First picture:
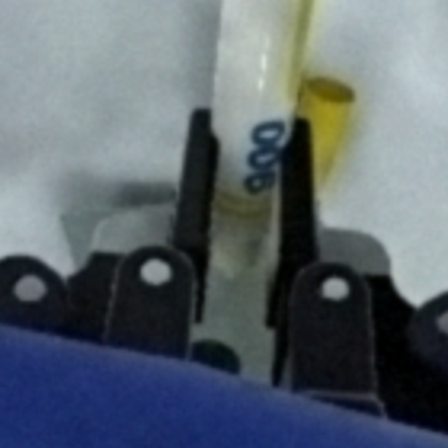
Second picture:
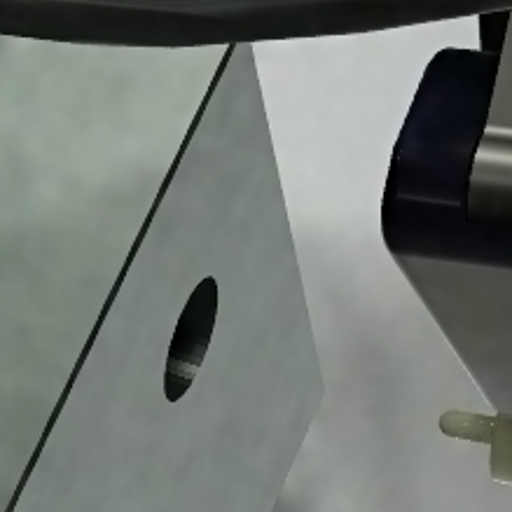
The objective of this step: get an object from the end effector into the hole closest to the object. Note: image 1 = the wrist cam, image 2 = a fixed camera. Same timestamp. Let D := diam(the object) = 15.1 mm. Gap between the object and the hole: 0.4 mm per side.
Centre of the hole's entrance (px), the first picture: (210, 363)
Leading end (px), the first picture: (230, 275)
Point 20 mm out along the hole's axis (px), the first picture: (224, 311)
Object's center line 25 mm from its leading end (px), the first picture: (241, 196)
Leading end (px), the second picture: (439, 420)
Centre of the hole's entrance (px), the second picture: (191, 339)
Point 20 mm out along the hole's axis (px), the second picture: (345, 390)
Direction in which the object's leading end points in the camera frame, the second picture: [-0.91, -0.16, 0.37]
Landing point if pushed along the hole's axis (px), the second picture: (193, 340)
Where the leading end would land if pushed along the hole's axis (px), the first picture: (208, 361)

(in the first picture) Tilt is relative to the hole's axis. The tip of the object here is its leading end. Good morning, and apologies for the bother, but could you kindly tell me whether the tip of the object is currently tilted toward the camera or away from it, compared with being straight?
Away

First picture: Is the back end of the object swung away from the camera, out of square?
No
